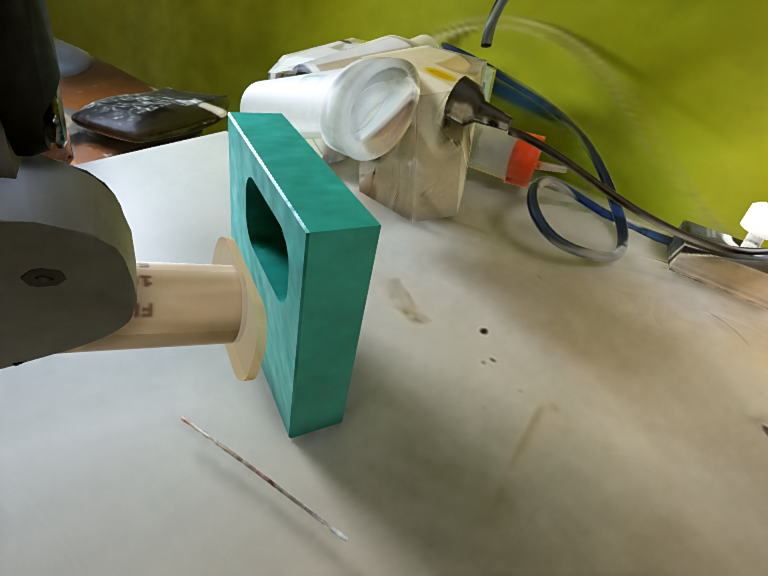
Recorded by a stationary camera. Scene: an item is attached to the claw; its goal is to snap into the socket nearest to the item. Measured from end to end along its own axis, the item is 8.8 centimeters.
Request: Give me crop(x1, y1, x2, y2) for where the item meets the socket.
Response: crop(0, 116, 460, 576)
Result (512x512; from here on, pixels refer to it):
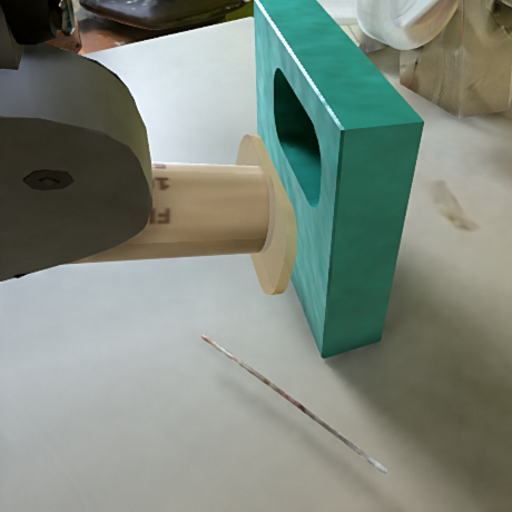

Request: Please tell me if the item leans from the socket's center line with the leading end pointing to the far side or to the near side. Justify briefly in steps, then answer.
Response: Leading end at [266, 209]
10 mm back along its center line: [216, 209]
If it were straight, that would be at [216, 217]
The difference has a component of 0.7 px to the near side
At about 0.55 px/mm, that's 0.7 / 0.55 = 1.3 mm
Its tail end leans asin(1.3 / 10) = 7° that way, so its leading end points to the far side
Final answer: Far side

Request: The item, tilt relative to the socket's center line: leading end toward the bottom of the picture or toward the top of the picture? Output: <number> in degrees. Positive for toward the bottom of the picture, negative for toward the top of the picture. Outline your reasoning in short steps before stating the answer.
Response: Leading end at [266, 209]
10 mm back along its center line: [216, 209]
If it were straight, that would be at [216, 217]
The difference has a component of 8.1 px toward the top of the picture
At about 4.91 px/mm, that's 8.1 / 4.91 = 1.6 mm
Its tail end leans asin(1.6 / 10) = 9° that way, so its leading end points toward the bottom of the picture
Final answer: +9

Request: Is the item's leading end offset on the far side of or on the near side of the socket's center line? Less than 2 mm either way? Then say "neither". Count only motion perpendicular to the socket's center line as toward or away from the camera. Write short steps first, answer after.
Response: Leading end at [266, 209], socket at [294, 135]
Gap along the axis ≈ 12.7 mm
Pushed straight in, it lands at [323, 199]
Its miss has a component of 19.2 px to the near side
Scale that way ≈ 1.1 px/mm
Offset = 19.2 / 1.1 = 17.5 mm
Final answer: Near side
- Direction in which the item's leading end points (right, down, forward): [0.82, 0.01, 0.58]
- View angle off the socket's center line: 76 deg
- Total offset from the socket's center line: 23.8 mm
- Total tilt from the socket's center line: 12 deg
